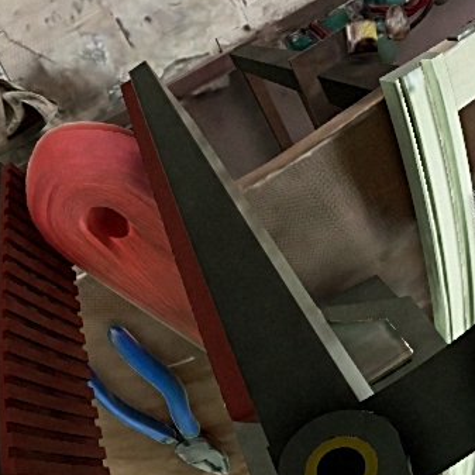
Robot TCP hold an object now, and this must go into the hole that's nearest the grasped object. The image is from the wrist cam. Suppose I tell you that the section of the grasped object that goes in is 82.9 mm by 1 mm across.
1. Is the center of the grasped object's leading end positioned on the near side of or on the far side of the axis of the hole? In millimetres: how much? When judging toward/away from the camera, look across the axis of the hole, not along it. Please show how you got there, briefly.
Leading end at (343, 395), hole at (345, 399)
Gap along the axis ≈ 15.7 mm
Pushed straight in, it lands at (347, 401)
Its miss has a component of 2.2 px to the near side
Scale that way ≈ 1.56 px/mm
Offset = 2.2 / 1.56 = 1.4 mm
So: 1.4 mm to the near side
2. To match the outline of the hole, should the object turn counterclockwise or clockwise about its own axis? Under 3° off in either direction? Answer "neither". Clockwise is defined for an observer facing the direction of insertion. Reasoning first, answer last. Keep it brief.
Across its leading end, its midline runs from (272, 429) to (413, 352)
Matched to the hole, that would run from (273, 431) to (411, 350)
So it's rolled about 2° clockwise
So: neither
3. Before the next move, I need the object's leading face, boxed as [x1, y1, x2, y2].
[273, 351, 412, 430]
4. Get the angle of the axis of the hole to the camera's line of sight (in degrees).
16
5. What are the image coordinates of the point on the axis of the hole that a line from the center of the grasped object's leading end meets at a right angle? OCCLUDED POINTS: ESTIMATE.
(341, 393)
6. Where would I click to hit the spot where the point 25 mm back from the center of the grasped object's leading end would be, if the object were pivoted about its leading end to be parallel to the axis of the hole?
(335, 383)
